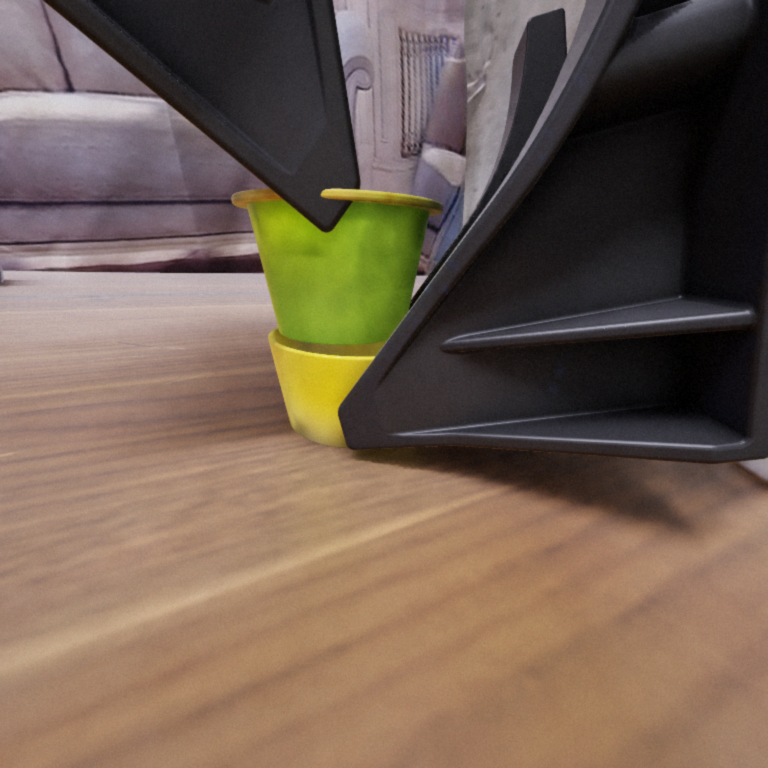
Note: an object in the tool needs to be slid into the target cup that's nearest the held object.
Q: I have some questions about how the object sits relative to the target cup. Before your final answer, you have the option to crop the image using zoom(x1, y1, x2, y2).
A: zoom(210, 110, 560, 460)
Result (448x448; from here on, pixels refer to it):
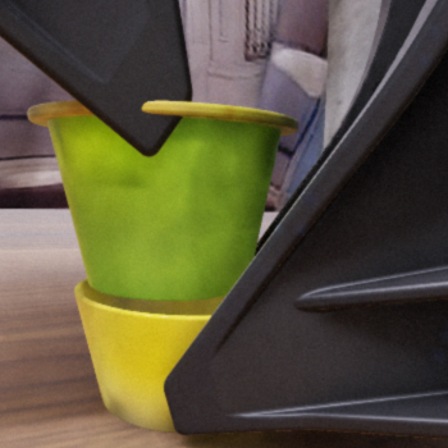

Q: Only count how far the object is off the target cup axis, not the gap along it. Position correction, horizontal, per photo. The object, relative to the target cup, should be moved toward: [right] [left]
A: Right

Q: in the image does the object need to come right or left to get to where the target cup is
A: right

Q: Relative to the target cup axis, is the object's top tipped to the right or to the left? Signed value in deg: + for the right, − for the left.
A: -1

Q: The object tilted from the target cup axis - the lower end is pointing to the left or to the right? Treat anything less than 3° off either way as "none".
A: none

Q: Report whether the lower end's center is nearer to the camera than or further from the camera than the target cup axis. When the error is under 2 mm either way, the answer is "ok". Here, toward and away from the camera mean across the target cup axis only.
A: further
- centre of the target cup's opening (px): [187, 286]
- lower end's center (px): [170, 280]
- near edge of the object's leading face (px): [168, 302]
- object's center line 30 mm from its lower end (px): [168, 146]
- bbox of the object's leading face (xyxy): [88, 265, 249, 302]
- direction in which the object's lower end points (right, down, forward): [-0.03, 0.93, 0.37]
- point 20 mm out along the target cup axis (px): [188, 199]
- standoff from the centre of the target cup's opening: 0.7 mm
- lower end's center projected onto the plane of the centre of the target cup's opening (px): [170, 283]
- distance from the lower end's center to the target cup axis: 5.2 mm
